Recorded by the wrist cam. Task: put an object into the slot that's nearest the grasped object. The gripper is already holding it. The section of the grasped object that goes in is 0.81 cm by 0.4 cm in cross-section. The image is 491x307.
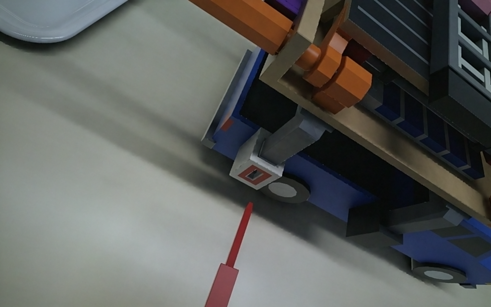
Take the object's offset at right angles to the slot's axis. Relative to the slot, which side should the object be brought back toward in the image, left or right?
Left
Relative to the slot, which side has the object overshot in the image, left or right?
Right
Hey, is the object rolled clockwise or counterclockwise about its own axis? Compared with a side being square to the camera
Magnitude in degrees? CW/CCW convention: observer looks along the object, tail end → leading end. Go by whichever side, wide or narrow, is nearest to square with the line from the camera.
Can't tell exactly from this view: probably between 15° clockwise and 18° counterclockwise. A closer look or another angle would help.
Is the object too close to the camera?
Yes.
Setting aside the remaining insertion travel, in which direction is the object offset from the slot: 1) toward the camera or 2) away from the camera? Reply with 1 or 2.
1
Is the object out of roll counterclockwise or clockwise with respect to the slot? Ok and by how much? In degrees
Hard to tell from this view: probably between 2° clockwise and 31° counterclockwise. I'd look again from closer, or from another side.
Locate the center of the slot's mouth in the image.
(254, 175)
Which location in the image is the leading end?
(250, 204)
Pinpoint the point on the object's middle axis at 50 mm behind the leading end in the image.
(217, 298)
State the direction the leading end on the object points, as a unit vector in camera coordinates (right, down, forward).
[0.32, -0.80, 0.51]
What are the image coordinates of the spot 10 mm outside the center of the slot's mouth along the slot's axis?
(249, 189)
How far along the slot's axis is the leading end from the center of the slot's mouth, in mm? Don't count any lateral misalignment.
19.6 mm
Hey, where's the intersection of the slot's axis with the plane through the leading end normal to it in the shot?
(244, 203)
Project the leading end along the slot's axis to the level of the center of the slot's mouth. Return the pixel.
(260, 175)
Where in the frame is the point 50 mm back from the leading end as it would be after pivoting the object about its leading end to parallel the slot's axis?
(218, 298)
